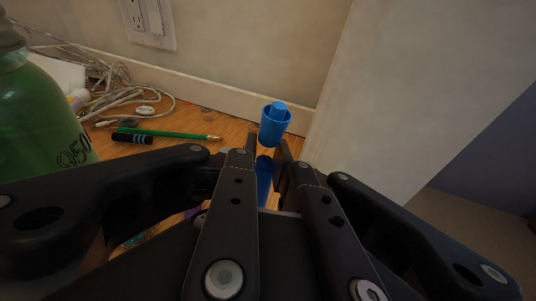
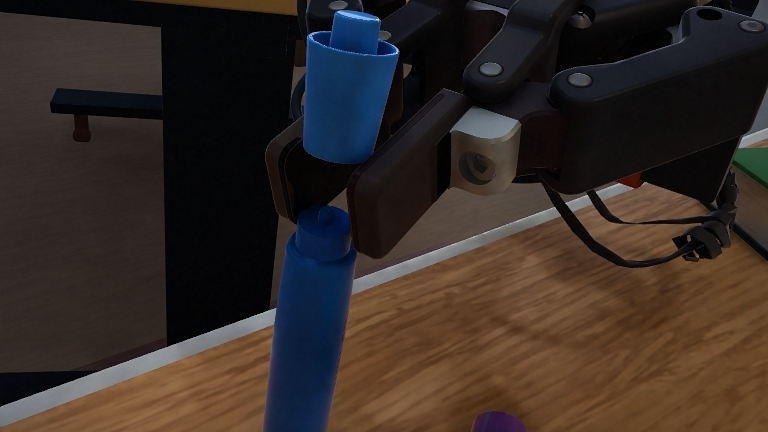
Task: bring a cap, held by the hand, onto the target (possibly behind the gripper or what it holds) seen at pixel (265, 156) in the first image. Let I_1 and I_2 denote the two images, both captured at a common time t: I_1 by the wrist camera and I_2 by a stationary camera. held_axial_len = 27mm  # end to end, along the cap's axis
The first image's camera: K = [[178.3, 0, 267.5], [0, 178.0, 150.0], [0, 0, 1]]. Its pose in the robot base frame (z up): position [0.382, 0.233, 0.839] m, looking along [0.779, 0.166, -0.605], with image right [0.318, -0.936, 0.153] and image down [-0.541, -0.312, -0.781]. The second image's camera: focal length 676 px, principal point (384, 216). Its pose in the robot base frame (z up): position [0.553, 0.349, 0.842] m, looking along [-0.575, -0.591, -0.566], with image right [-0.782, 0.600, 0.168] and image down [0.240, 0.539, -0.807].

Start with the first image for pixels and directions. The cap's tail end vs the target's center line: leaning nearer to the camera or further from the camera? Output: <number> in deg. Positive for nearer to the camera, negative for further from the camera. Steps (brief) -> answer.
If it were straight, the cap would be seen about 56° from end-on
It's seen about 49° from end-on
Its tail end leans 56 - 49 = 7° nearer to the camera, so its lower end points further from the camera
Final answer: 7
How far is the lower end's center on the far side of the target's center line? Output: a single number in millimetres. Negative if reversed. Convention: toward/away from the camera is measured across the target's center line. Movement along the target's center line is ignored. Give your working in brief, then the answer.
The first image: lower end at (268, 140), target at (265, 156)
The second image: lower end at (337, 150), target at (328, 208)
Let g be the gap along the axis, d the offset away from the first image's camera, and s the offset to the right in the first image
s ≈ 0.0 mm
In the first image it looks 10.9 mm out along the axis: 0.77 g + 0.63 d = 10.9
In the second image it looks 12.0 mm out along the axis: 0.82 g - 0.44 d + 0.36 s = 12.0
Solving: g = 14.4 mm, d = -0.4 mm
Final answer: -0.4
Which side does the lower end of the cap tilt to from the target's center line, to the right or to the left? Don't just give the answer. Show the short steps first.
Lower end at (268, 140)
20 mm back along its center line: (276, 115)
If it were straight, that would be at (273, 112)
The difference has a component of 3.3 px to the right
At about 1.7 px/mm, that's 3.3 / 1.7 = 1.9 mm
Its tail end leans asin(1.9 / 20) = 5° that way, so its lower end points to the left
Final answer: Left
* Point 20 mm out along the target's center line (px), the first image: (269, 132)
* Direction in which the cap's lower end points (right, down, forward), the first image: [-0.23, 0.68, 0.69]
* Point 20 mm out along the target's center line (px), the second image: (340, 126)
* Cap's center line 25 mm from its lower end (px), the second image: (356, 27)
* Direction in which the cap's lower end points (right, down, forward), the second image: [-0.17, 0.89, 0.43]
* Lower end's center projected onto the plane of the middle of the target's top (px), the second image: (329, 207)
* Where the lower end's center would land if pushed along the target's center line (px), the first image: (265, 156)
